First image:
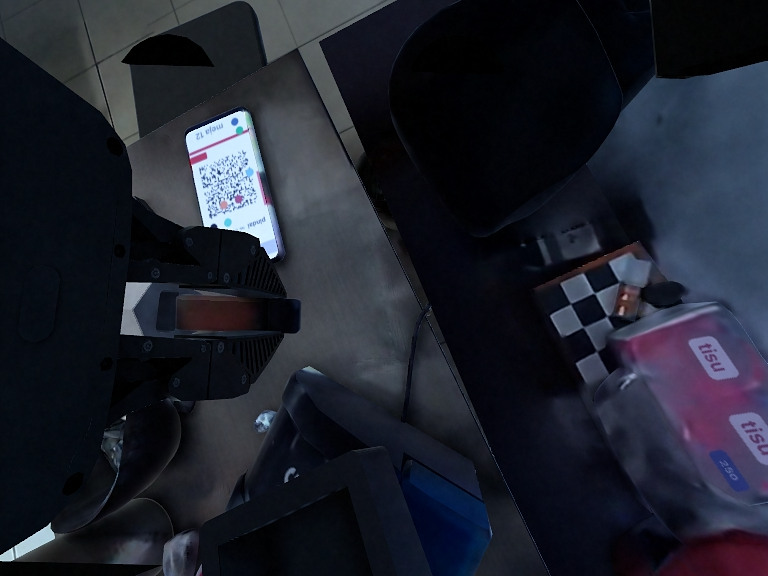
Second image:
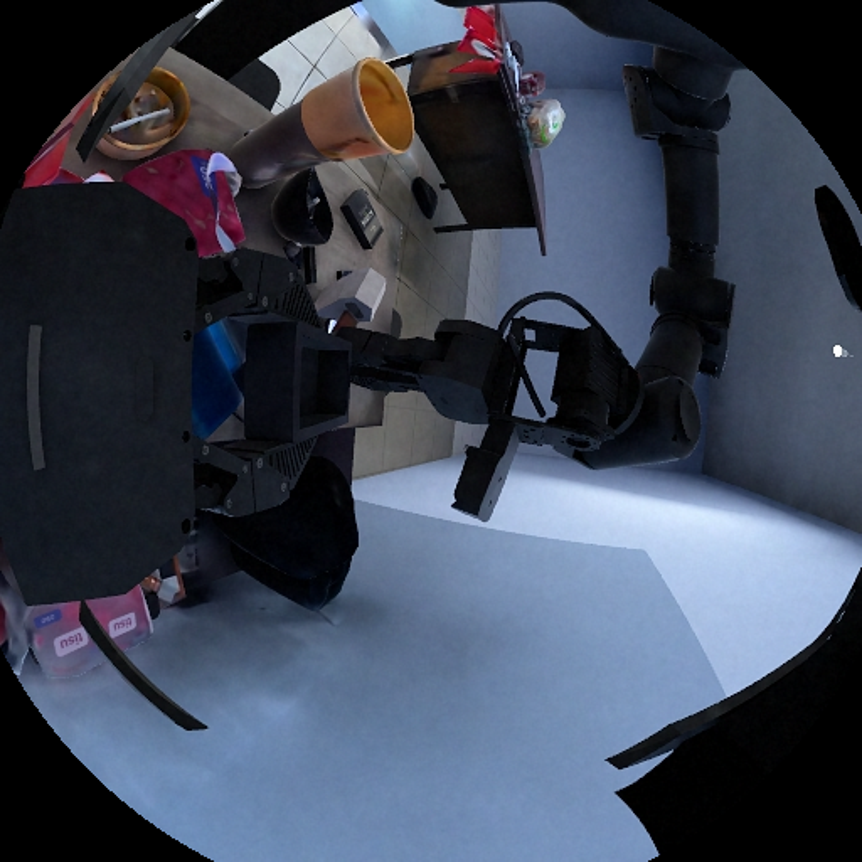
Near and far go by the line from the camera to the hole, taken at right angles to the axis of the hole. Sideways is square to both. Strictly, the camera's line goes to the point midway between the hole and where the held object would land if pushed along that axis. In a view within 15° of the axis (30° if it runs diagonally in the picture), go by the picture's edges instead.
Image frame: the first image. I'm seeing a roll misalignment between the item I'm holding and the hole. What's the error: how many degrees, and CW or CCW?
7° CCW
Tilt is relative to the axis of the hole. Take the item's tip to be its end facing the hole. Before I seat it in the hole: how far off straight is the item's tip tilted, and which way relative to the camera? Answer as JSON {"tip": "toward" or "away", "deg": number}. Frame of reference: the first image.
{"tip": "toward", "deg": 7}
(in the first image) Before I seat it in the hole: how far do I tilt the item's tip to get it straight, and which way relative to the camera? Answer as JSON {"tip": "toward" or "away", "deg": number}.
{"tip": "away", "deg": 7}
